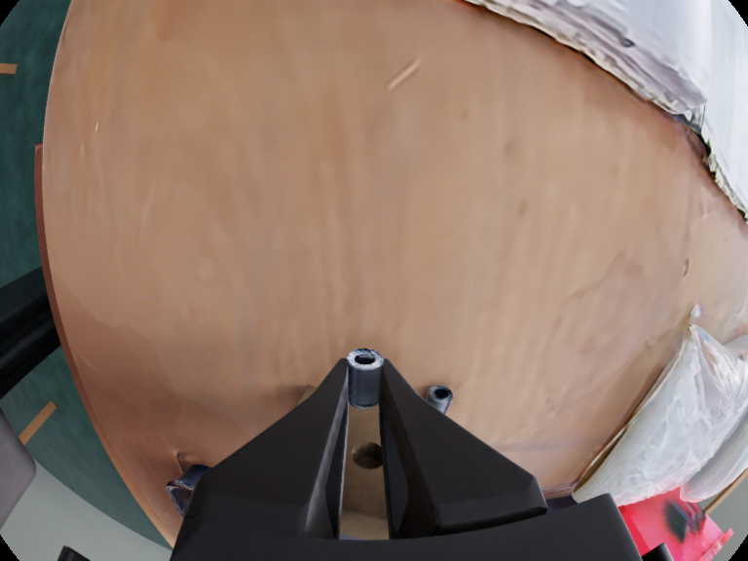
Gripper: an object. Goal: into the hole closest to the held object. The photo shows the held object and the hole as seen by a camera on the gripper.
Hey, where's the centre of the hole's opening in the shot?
[368, 455]
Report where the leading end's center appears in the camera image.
[363, 398]
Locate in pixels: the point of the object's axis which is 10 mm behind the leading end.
[364, 377]
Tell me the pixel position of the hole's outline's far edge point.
[371, 442]
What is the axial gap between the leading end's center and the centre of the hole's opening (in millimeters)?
28.8
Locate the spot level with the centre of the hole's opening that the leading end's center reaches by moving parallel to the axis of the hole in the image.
[355, 444]
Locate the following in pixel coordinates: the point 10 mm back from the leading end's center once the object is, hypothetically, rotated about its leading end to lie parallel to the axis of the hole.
[367, 377]
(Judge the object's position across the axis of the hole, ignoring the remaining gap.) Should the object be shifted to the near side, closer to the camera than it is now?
Yes
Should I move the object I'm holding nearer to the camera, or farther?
I should move it nearer.
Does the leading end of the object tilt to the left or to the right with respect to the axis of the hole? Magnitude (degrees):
6 degrees right
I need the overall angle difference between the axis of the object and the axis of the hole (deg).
6
